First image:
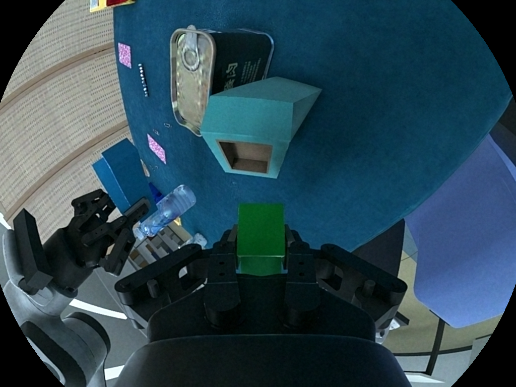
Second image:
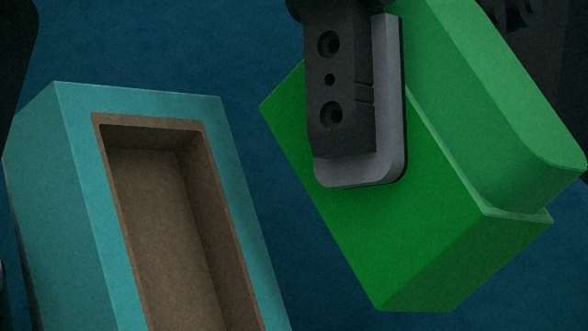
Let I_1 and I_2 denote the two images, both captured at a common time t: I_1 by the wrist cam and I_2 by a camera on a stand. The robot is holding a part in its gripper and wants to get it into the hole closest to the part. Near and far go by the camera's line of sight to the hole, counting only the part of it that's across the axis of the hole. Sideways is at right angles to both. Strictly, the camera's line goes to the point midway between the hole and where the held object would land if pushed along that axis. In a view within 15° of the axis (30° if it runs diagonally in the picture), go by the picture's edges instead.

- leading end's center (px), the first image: (260, 215)
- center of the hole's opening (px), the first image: (246, 160)
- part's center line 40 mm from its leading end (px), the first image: (260, 263)
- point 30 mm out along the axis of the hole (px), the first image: (241, 196)
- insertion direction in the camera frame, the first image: [0.13, -0.98, 0.16]
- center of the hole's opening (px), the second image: (183, 240)
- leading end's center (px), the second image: (352, 209)
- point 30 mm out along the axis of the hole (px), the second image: (255, 189)
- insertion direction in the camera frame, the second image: [-0.63, 0.45, 0.63]
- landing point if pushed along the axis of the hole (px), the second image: (245, 279)
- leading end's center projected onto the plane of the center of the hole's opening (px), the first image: (267, 166)
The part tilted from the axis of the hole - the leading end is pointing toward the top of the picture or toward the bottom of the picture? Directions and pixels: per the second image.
down
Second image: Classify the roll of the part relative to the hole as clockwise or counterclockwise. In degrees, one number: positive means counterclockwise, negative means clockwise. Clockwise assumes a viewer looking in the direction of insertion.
1.1
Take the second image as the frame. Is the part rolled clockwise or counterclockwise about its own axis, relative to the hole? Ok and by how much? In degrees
counterclockwise, 1.1°
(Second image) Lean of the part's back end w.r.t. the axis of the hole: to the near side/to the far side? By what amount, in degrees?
far side, 12.3°
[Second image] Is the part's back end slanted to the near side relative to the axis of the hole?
no
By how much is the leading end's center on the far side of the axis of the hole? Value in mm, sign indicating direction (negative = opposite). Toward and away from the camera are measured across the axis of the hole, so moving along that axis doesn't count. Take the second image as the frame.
11.1
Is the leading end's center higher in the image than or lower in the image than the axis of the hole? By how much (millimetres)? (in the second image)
lower, 17.3 mm
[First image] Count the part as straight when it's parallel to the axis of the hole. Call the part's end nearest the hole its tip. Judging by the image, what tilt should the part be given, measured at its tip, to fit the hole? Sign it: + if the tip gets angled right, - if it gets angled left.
6.4°
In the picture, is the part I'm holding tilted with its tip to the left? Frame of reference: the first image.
Yes
